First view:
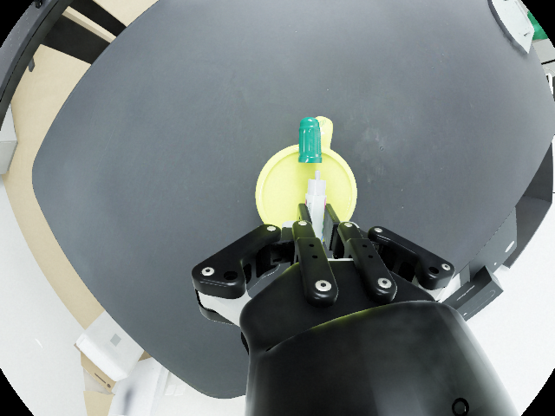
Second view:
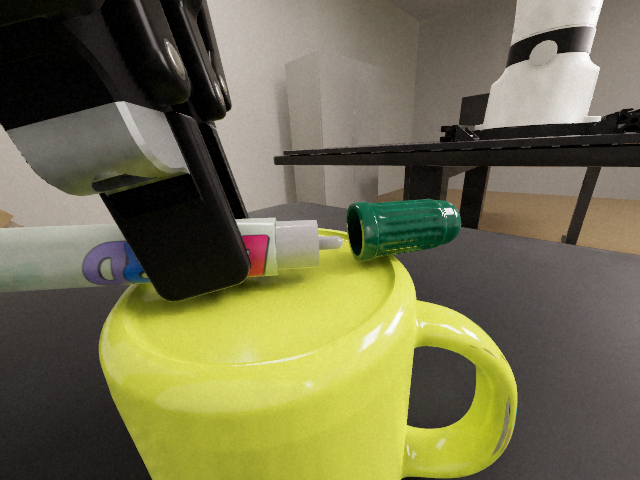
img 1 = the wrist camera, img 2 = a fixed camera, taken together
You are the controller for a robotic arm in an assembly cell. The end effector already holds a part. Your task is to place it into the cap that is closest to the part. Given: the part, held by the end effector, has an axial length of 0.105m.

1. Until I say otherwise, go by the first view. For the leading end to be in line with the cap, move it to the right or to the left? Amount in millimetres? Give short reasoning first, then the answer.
Leading end at (317, 169), cap at (310, 162)
Gap along the axis ≈ 5.4 mm
Pushed straight in, it lands at (317, 162)
Its miss has a component of 7.9 px to the right
Scale that way ≈ 1.33 px/mm
Offset = 7.9 / 1.33 = 5.9 mm
So: Left, 5.9 mm
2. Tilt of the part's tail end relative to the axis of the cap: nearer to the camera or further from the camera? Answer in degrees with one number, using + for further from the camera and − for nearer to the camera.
-3
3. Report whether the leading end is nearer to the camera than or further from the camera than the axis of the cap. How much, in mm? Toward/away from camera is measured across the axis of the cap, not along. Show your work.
The first view: leading end at (317, 169), cap at (310, 162)
The second view: leading end at (342, 242), cap at (354, 232)
Let g be the gap along the axis, d the offset away from the first view's camera, and s the offset to the right in the first view
s ≈ 5.9 mm
In the first view it looks 5.4 mm out along the axis: 1.0 g - 0.01 d = 5.4
In the second view it looks 2.5 mm across the axis (down is positive): 0.98 d + 0.18 s = 2.5
Solving: g = 5.4 mm, d = 1.5 mm
So: Further, 1.5 mm
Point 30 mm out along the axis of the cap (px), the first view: (309, 202)
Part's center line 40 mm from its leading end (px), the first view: (314, 221)
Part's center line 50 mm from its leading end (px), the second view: (159, 251)
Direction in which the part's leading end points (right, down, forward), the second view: [0.99, -0.05, 0.10]
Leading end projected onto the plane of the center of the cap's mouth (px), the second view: (360, 240)
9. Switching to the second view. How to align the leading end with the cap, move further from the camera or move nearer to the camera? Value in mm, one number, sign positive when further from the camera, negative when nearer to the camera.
+5.5
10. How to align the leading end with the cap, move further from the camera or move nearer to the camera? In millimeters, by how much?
Further, 5.5 mm
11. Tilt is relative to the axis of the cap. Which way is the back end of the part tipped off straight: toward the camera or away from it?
The back end is tipped away from the camera.
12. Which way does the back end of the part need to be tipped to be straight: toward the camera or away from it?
The back end needs to be tipped toward the camera.
